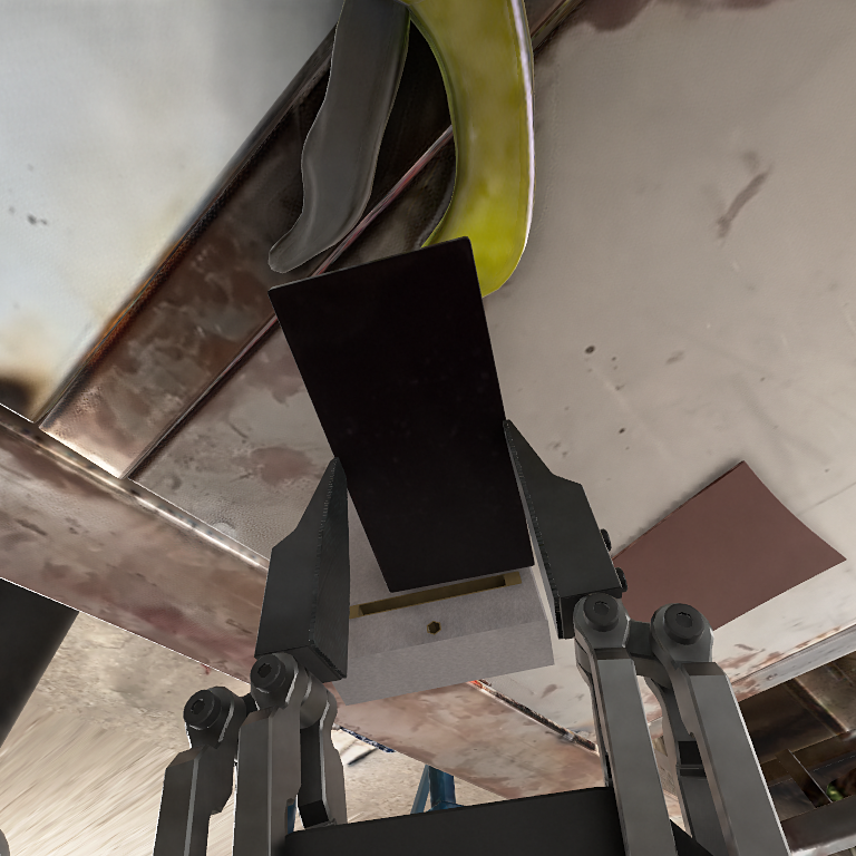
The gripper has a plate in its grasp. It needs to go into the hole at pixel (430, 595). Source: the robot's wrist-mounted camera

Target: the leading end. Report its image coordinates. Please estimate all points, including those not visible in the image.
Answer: (461, 577)

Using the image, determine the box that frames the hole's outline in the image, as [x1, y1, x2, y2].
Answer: [358, 575, 506, 616]

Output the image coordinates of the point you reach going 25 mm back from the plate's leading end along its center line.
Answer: (445, 523)

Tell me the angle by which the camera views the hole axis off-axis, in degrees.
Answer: 39

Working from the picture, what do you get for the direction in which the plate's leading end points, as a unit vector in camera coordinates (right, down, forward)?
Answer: [0.24, 0.84, 0.49]

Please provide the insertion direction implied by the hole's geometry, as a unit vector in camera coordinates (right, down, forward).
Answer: [0.22, 0.81, 0.55]

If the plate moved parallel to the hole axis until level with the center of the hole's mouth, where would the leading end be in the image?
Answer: (463, 586)

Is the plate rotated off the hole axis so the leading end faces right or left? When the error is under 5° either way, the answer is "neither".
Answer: neither

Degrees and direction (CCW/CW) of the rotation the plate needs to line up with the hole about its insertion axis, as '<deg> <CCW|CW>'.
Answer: 2 CCW

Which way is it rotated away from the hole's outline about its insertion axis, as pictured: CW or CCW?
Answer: CW

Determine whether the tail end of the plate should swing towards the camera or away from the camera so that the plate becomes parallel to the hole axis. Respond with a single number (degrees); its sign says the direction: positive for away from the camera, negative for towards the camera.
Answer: -4

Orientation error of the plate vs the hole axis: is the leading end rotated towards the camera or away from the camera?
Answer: Towards

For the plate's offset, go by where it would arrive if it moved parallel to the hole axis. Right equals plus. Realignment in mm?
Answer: -12.1 mm

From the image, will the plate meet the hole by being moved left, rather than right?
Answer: Yes

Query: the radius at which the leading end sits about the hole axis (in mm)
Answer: 12.1
